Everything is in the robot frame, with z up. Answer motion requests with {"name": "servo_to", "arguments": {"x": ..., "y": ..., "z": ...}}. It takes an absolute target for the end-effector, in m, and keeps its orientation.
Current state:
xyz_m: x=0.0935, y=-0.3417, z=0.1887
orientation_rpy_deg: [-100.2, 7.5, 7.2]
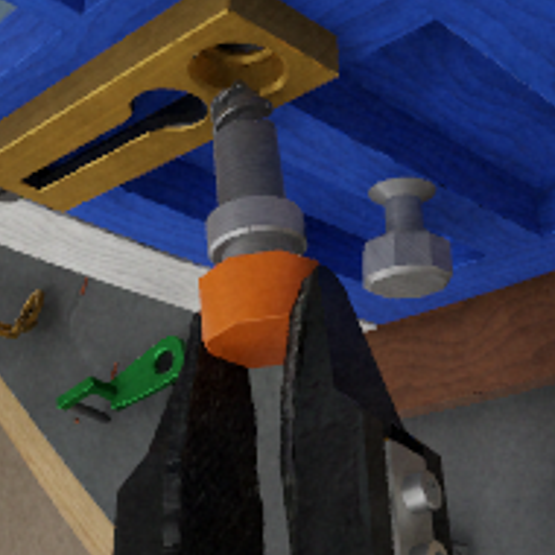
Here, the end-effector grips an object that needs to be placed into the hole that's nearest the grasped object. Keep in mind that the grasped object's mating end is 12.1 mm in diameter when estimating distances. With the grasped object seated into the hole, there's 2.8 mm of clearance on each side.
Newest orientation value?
[-100.2, 7.5, 7.2]
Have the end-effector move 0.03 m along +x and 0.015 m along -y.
{"name": "servo_to", "arguments": {"x": 0.1235, "y": -0.3567, "z": 0.1887}}
